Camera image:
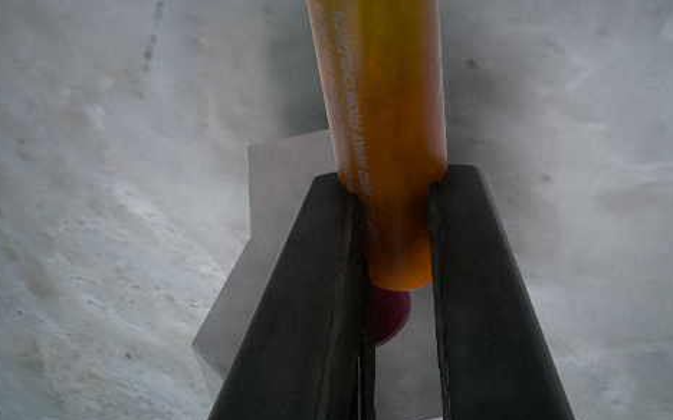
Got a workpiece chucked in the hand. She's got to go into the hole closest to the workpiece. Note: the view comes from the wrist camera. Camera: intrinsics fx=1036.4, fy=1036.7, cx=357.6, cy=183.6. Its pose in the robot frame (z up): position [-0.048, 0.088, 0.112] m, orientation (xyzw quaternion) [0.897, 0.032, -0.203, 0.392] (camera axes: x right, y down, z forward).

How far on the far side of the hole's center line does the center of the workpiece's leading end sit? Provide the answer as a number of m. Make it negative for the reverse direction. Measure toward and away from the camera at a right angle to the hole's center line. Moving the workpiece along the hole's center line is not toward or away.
-0.0041
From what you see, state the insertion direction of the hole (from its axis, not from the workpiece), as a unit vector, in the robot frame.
[0.01, -1.00, 0.00]
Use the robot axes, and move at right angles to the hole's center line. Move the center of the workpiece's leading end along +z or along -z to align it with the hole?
-z
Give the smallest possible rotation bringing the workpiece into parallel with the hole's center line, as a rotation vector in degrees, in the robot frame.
[-4, 0, 2]
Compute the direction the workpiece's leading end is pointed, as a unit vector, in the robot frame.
[-0.03, -1.00, -0.07]
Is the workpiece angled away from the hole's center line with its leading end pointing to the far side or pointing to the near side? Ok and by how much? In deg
Far side, 5 degrees
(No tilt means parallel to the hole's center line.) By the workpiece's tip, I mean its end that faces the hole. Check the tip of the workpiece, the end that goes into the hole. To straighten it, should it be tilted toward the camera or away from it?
Toward the camera
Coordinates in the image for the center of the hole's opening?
[356, 306]
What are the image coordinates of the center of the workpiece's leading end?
[403, 258]
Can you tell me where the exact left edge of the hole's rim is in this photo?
[306, 314]
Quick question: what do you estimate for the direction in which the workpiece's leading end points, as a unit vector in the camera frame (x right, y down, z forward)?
[0.10, 0.63, 0.77]
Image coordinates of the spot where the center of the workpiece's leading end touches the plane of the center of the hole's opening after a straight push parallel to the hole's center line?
[412, 326]
